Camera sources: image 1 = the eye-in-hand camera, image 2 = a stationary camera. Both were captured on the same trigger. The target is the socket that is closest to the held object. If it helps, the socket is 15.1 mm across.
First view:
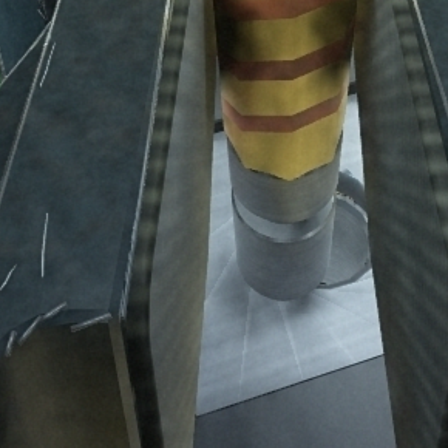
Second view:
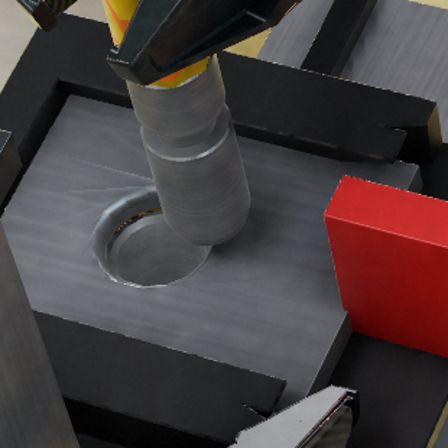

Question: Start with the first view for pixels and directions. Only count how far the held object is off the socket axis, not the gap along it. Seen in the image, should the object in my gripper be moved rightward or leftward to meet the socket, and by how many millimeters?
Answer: Rightward, 5 mm
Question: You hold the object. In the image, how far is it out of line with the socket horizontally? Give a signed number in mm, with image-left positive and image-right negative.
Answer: +5 mm
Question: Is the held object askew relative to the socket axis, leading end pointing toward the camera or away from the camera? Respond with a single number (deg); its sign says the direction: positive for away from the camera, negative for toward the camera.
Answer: 0
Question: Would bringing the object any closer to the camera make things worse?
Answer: Yes
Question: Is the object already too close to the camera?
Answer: Yes
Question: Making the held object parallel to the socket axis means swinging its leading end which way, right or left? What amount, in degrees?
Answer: right, 1°
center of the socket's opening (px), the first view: (320, 226)
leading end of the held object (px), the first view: (282, 262)
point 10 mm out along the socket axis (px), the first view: (322, 191)
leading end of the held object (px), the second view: (210, 217)
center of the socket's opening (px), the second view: (155, 235)
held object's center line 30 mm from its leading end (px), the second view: (173, 76)
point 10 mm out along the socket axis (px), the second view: (143, 191)
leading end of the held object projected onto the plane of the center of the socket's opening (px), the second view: (212, 224)
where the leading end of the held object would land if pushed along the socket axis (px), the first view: (283, 268)
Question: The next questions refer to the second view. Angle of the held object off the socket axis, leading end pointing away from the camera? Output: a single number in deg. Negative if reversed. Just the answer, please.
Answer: -1
